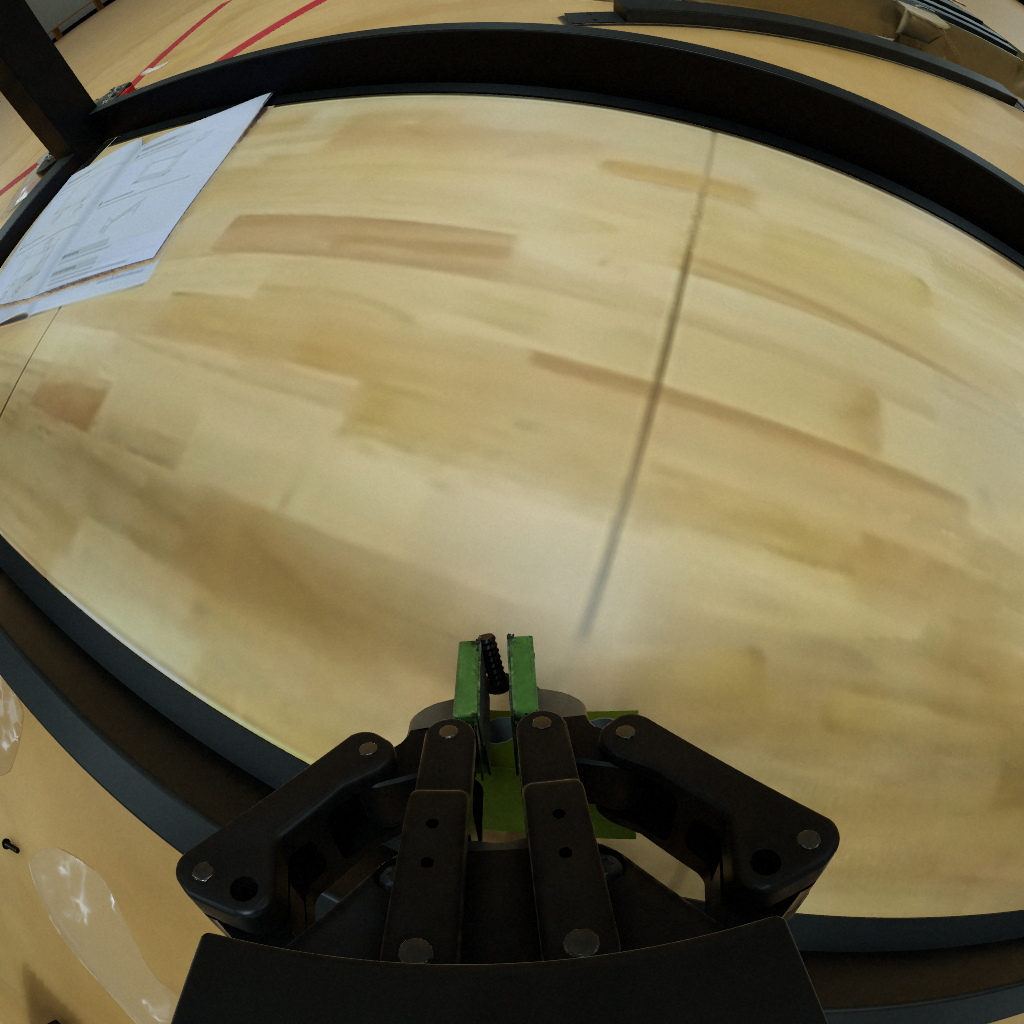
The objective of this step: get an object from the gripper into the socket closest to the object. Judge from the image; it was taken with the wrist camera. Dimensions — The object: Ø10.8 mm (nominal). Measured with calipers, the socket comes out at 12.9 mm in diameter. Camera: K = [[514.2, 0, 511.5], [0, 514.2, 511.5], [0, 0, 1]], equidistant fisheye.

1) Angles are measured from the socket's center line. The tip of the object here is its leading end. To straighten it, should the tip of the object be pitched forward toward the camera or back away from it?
The tip should be pitched back away from the camera.

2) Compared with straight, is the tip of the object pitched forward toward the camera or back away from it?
The tip is pitched forward toward the camera.

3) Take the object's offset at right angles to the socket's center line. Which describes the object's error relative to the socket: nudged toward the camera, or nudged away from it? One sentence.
It's nudged away from the camera.

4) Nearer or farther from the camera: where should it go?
nearer

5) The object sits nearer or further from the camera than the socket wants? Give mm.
Further, 6 mm.

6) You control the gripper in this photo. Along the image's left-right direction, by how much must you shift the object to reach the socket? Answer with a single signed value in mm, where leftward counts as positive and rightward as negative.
+4 mm

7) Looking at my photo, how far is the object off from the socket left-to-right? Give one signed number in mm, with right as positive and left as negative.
+4 mm

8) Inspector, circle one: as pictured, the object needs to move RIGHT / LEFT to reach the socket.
Left
